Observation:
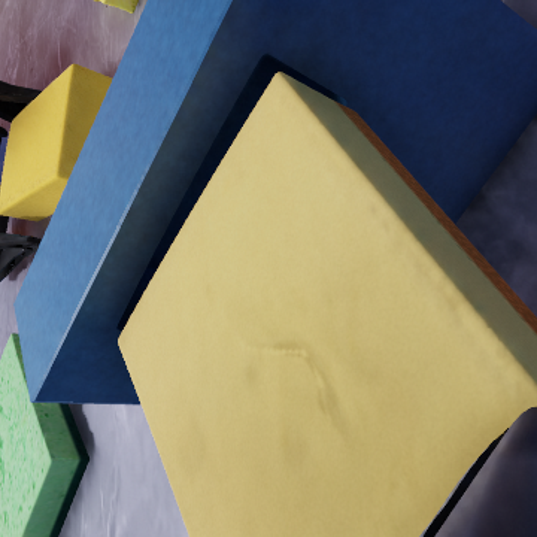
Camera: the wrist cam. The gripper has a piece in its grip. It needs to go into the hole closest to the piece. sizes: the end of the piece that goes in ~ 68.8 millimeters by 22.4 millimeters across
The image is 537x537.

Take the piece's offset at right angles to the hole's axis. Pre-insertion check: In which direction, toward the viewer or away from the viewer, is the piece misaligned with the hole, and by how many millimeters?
Toward the viewer, 2.1 mm
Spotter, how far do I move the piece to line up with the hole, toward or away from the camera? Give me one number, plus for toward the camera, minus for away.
-2.1 mm
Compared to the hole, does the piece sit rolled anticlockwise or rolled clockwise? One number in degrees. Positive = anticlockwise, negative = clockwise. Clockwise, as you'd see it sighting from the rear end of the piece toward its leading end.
0
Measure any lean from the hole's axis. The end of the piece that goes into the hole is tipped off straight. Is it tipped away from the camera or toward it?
toward
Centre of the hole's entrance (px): (228, 216)
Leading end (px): (231, 227)
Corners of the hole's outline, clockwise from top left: (260, 52), (352, 96), (204, 339), (113, 329)
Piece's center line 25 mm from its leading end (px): (280, 313)
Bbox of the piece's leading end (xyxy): [112, 66, 359, 343]
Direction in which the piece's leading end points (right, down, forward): [-0.48, -0.67, 0.57]
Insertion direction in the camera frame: [-0.45, -0.62, 0.64]
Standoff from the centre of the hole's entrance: 5.6 mm
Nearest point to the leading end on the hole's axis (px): (237, 232)
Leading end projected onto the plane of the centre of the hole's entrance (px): (222, 211)
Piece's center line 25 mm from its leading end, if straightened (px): (276, 307)
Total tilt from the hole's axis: 5°
